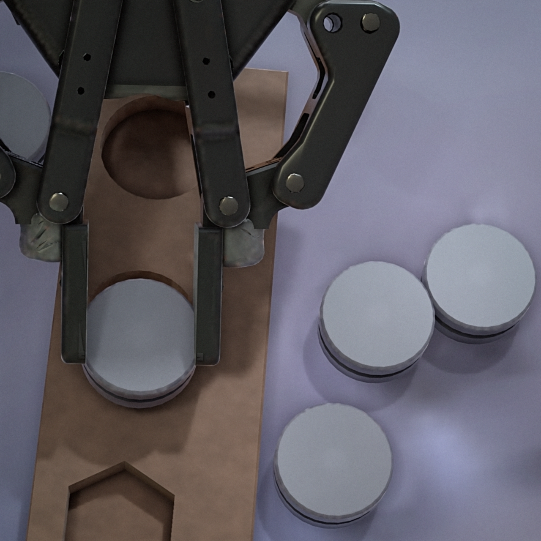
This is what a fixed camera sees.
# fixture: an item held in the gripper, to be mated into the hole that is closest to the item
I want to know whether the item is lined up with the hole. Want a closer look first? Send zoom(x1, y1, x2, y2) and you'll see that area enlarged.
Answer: zoom(0, 200, 320, 520)
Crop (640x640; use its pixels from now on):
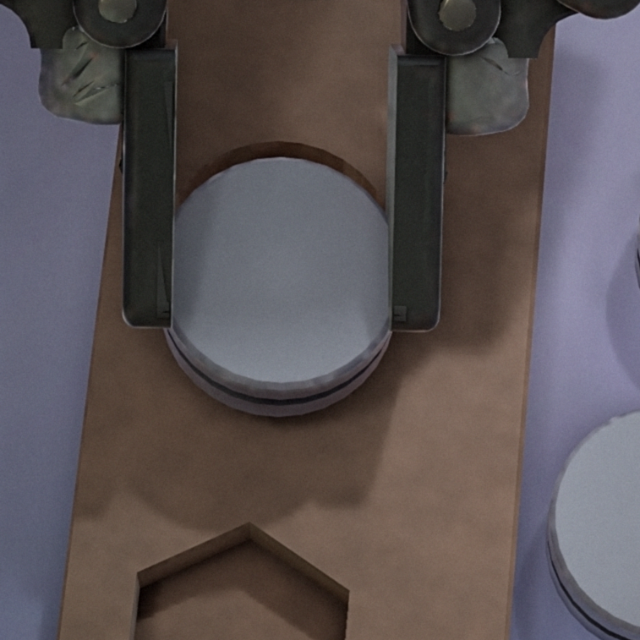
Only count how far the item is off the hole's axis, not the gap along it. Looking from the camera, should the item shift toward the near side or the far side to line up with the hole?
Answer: Far side
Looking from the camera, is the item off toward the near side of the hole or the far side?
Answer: Near side
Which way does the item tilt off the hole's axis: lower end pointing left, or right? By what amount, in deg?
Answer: left, 2 degrees
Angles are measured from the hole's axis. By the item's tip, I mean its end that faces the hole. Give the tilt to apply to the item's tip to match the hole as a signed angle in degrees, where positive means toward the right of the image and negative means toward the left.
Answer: +2°
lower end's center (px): (278, 305)
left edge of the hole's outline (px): (157, 256)
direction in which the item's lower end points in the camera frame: [-0.10, 0.35, 0.93]
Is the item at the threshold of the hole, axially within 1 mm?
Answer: no
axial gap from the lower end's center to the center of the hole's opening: 7 mm
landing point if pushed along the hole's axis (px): (278, 320)
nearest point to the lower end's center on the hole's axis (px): (277, 236)
